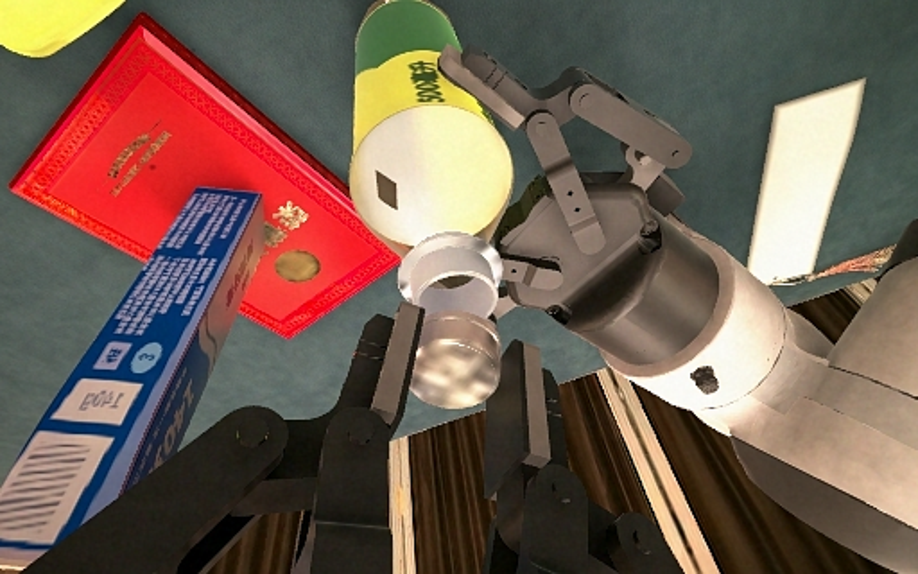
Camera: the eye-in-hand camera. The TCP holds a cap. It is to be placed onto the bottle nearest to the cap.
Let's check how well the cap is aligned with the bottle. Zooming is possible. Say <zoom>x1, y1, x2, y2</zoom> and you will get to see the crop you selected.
<zoom>360, 230, 540, 410</zoom>
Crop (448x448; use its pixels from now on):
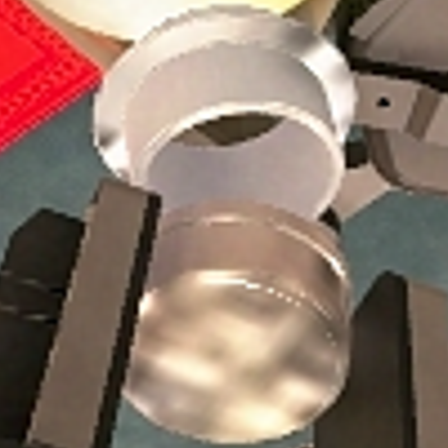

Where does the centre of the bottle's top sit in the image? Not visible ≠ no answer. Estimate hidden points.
[238, 182]

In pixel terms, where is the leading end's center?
[233, 290]

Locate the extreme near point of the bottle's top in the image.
[225, 104]

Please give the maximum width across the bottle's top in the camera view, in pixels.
218

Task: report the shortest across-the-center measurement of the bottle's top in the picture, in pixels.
148

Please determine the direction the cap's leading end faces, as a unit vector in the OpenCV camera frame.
[0.04, -0.57, 0.82]

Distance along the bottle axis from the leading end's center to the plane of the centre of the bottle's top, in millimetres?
5.4 mm

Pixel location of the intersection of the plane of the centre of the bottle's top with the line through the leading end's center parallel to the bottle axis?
[227, 256]

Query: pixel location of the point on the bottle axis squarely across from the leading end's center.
[245, 217]

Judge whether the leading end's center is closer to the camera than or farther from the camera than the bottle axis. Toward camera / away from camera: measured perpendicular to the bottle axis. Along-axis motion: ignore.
farther

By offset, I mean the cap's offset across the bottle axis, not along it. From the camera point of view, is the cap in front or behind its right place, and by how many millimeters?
Behind, 12.6 mm

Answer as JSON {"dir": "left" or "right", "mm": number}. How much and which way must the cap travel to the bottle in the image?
{"dir": "right", "mm": 2.8}

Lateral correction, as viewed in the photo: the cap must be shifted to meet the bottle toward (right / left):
Right

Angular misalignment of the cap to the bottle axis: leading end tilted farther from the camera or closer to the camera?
farther

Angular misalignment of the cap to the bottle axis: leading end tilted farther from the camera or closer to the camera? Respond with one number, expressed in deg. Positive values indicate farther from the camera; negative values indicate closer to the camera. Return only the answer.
11
